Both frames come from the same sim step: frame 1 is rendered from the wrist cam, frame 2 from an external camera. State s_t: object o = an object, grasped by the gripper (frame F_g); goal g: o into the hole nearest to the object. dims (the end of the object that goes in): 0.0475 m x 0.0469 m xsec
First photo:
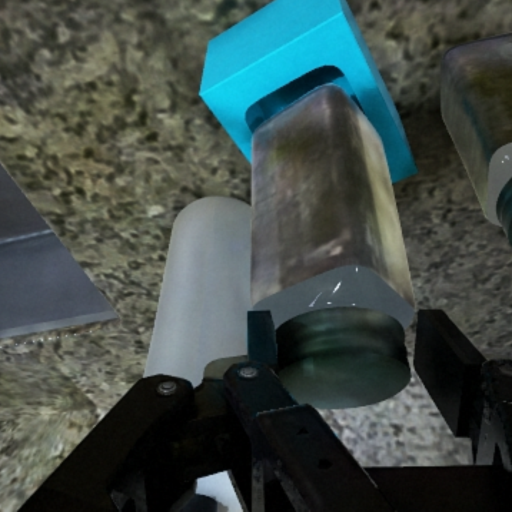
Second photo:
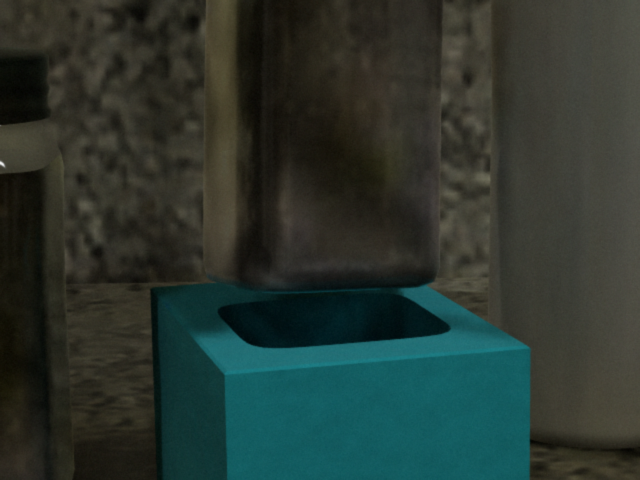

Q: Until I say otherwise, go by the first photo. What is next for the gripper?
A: Tilt the object's back end 7° to the near side, pivoting on its leading end. Twist it 8° clockwise, as seen from its back end. Move the object 2.6 mm left. Then guide it straight in.
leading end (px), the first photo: (316, 136)
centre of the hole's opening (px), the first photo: (309, 127)
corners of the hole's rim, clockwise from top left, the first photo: (236, 111), (336, 56), (379, 142), (288, 184)
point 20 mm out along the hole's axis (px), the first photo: (312, 152)
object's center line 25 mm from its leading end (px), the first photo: (322, 176)
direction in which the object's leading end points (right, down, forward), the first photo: [-0.02, -0.80, 0.60]
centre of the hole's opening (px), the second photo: (330, 318)
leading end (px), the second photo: (319, 284)
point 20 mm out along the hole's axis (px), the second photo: (329, 235)
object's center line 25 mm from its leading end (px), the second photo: (318, 177)
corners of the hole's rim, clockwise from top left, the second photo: (208, 305), (397, 290), (464, 333), (253, 351)
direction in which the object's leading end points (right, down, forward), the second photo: [0.01, 1.00, 0.05]
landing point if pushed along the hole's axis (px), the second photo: (319, 318)
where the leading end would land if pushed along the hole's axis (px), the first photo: (315, 126)
